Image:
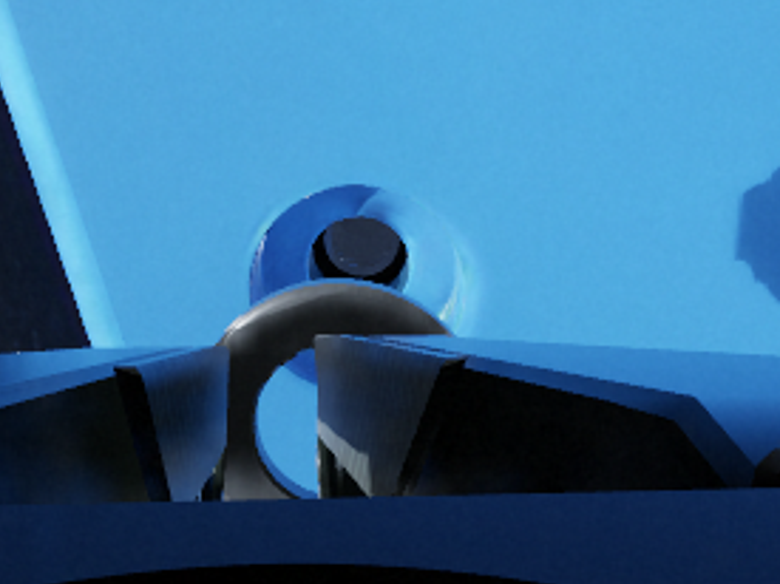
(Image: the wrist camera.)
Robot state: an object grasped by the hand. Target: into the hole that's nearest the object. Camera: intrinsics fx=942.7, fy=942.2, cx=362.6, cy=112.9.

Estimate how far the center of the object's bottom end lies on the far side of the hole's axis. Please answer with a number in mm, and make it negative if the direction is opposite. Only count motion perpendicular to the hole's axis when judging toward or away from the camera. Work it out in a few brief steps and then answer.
Leading end at x=340, y=416, hole at x=357, y=290
Gap along the axis ≈ 77.1 mm
Pushed straight in, it lands at x=356, y=229
Its miss has a component of 60.7 px towards the camera
Scale that way ≈ 5.23 px/mm
Offset = 60.7 / 5.23 = 11.6 mm
So: -11.6

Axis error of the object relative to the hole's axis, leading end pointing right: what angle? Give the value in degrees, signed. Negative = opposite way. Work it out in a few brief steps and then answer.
Leading end at x=340, y=416
10 mm back along its center line: x=333, y=465
If it were straight, that would be at x=335, y=464
The difference has a component of 2.0 px left
At about 10.72 px/mm, that's 2.0 / 10.72 = 0.2 mm
Its tail end leans asin(0.2 / 10) = 1° that way, so its leading end points right
So: 1
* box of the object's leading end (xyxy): [197, 277, 484, 550]
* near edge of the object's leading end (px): x=350, y=277
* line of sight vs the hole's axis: 18°
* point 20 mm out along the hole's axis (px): x=354, y=328
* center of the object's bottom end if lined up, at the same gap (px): x=341, y=521
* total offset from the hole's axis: 11.7 mm
